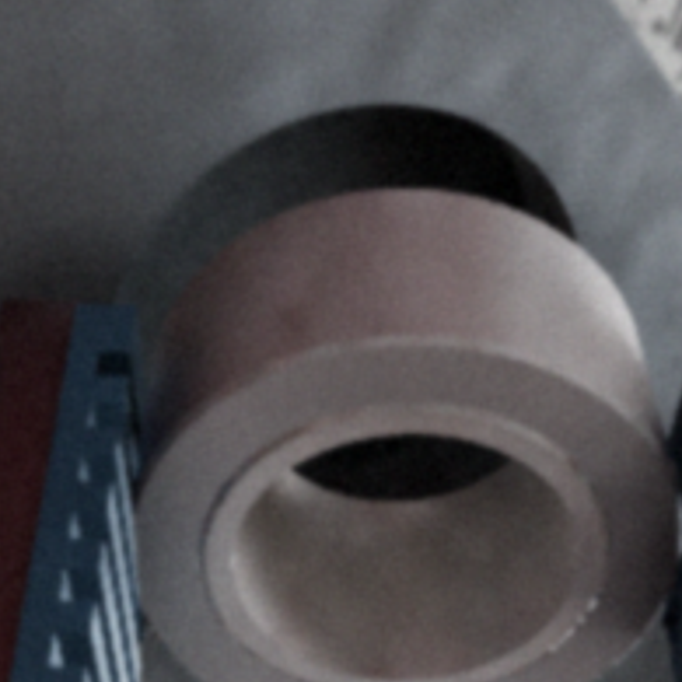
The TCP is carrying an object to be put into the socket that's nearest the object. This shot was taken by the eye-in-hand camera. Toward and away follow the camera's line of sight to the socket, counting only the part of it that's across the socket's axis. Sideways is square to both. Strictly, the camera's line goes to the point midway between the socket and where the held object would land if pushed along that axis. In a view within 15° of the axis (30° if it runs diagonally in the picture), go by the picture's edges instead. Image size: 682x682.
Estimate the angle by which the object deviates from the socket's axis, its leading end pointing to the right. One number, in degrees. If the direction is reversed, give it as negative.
20

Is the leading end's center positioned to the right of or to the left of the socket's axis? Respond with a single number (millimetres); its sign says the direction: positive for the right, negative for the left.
0.5
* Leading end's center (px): [398, 392]
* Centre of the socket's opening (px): [356, 343]
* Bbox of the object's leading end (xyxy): [153, 185, 641, 563]
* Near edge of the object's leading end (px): [275, 212]
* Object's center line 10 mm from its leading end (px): [402, 477]
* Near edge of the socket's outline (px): [224, 156]
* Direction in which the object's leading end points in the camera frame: [-0.04, -0.54, 0.84]
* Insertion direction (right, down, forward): [-0.36, -0.39, 0.85]
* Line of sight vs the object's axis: 40°
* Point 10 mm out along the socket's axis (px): [398, 402]
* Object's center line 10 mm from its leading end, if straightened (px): [445, 458]
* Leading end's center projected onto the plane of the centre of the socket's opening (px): [363, 342]
